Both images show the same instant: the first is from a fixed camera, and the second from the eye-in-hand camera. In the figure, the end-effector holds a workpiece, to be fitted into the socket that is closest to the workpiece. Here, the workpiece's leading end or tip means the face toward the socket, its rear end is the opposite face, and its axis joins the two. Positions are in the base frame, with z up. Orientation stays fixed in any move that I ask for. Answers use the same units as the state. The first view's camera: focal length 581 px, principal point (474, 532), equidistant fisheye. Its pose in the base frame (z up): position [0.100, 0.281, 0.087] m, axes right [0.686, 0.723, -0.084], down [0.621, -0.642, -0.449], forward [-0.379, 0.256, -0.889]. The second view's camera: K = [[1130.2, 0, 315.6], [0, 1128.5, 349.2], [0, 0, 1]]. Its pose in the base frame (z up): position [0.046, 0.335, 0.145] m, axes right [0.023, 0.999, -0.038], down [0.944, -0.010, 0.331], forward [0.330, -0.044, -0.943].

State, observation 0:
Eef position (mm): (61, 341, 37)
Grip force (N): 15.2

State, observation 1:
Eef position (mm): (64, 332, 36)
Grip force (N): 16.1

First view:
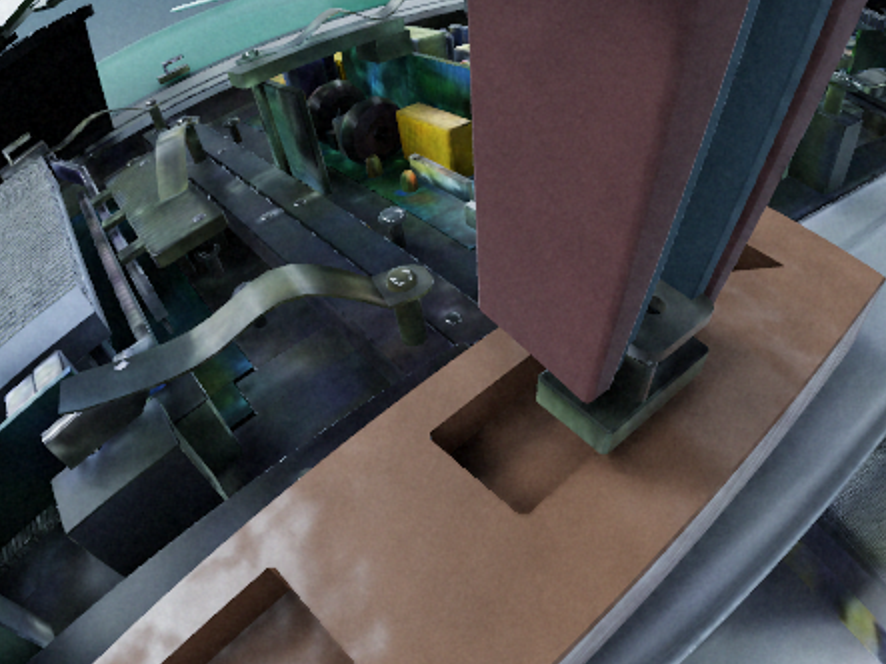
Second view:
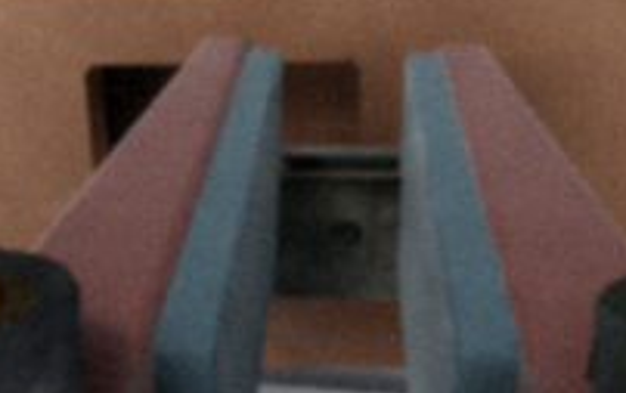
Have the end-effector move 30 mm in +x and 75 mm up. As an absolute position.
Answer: (94, 332, 111)
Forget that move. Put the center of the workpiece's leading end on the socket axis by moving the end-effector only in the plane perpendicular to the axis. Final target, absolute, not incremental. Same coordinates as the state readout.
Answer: (59, 322, 36)
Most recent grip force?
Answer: 16.1 N
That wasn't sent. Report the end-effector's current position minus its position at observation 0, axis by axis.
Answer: (3, -9, -1)
